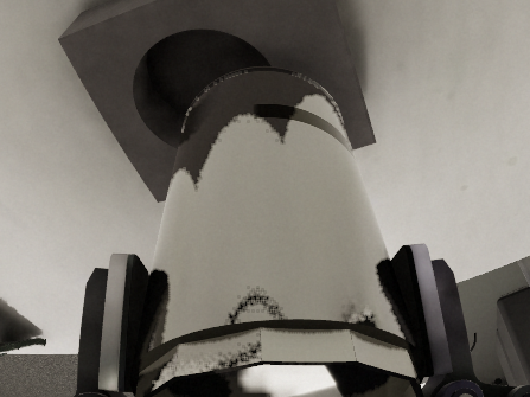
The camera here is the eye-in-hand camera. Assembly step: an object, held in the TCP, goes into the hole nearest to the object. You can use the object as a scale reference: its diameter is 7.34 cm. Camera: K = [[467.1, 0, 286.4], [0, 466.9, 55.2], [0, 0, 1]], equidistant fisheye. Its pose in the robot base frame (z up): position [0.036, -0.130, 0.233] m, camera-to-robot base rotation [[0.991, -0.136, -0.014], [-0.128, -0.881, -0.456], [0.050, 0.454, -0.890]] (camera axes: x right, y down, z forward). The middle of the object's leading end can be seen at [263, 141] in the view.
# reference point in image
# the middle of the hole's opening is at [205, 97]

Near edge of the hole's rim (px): [209, 29]
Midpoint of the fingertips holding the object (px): [271, 236]
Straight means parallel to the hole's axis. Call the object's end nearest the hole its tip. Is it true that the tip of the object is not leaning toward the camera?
Yes
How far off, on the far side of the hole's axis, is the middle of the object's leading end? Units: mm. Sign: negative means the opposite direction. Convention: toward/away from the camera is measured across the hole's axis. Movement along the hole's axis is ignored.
2.0
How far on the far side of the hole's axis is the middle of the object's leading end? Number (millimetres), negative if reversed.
2.0
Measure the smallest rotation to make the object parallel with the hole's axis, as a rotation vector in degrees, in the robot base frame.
[5, -2, 0]
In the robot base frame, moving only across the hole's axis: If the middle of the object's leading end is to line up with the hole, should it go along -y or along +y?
+y
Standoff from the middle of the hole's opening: 28.9 mm
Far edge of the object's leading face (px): [256, 203]
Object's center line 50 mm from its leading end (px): [267, 214]
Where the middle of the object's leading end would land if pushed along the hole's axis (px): [263, 106]
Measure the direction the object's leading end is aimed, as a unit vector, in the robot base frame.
[-0.03, -0.09, -1.00]
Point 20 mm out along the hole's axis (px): [201, 120]
